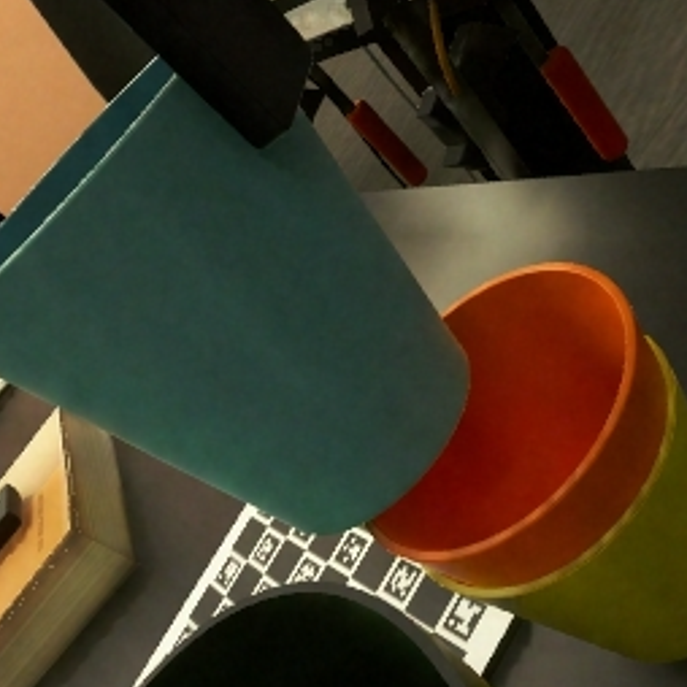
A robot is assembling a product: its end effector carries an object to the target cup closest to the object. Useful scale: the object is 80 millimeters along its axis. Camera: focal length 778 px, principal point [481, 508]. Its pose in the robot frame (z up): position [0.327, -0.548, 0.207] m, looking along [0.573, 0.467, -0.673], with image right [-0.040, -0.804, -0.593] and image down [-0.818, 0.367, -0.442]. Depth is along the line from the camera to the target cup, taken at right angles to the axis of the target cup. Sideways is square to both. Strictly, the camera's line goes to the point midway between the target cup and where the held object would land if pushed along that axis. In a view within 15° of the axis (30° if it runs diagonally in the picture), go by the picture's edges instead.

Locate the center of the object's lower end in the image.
[376, 435]

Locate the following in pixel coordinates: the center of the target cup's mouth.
[479, 402]

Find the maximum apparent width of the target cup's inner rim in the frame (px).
326 px

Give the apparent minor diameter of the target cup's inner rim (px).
198 px

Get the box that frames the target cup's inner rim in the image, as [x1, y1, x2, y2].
[361, 270, 622, 550]

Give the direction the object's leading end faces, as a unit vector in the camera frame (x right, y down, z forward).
[0.58, 0.53, 0.62]

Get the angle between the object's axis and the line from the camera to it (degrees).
61 deg

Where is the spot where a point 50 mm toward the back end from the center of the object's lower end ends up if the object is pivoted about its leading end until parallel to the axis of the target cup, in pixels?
[201, 305]

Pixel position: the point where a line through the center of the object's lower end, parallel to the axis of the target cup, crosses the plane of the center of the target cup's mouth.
[390, 445]

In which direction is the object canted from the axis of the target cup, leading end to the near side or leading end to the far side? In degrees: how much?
near side, 4 deg

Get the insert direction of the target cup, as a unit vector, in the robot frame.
[0.00, 0.00, -1.00]

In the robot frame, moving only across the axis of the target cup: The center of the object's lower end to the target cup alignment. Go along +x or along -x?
-x

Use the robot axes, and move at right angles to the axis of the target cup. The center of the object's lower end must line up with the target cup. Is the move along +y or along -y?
-y

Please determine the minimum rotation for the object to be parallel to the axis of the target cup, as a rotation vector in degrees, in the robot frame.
[-1, -6, 0]

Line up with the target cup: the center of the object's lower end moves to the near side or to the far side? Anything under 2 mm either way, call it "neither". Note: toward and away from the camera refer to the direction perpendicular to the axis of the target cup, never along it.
near side

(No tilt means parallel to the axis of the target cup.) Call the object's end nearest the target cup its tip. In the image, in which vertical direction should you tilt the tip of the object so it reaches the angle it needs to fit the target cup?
Up

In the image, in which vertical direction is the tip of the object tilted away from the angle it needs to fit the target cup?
Down
